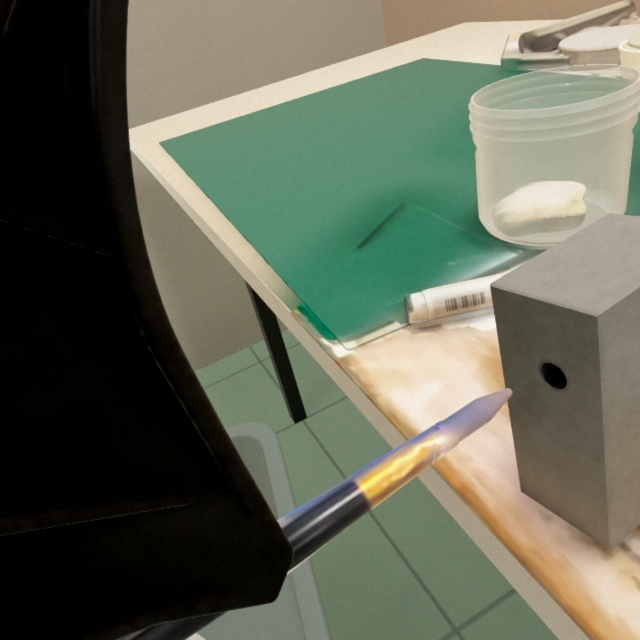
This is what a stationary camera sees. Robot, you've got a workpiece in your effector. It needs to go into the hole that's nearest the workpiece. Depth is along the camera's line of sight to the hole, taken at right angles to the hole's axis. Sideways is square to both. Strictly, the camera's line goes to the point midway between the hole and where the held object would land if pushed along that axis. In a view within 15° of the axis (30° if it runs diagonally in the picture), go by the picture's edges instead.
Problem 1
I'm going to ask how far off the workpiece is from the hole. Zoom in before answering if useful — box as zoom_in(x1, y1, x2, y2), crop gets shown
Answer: zoom_in(390, 310, 580, 500)
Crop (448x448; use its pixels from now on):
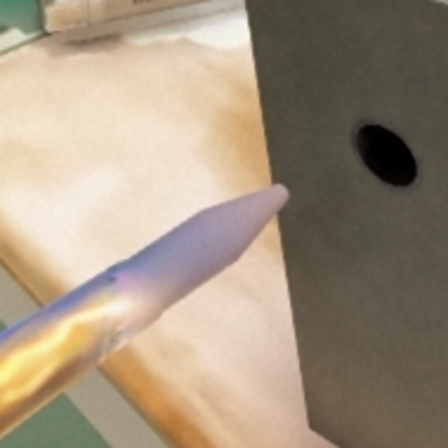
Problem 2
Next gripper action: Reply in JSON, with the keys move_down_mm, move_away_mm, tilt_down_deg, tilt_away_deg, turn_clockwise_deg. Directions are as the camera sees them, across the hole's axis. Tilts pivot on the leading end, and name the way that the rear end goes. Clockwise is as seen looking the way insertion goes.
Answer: {"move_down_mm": 3.4, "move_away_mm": 3.2, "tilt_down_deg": 1, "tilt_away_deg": -1, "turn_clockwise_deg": 0}
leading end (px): (282, 191)
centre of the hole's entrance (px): (385, 155)
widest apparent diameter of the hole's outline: 75 px
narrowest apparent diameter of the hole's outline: 44 px
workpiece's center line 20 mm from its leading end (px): (150, 281)
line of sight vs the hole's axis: 53°
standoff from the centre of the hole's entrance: 16.5 mm
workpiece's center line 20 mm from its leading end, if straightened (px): (152, 282)
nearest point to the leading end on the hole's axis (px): (289, 224)
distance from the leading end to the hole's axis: 4.6 mm
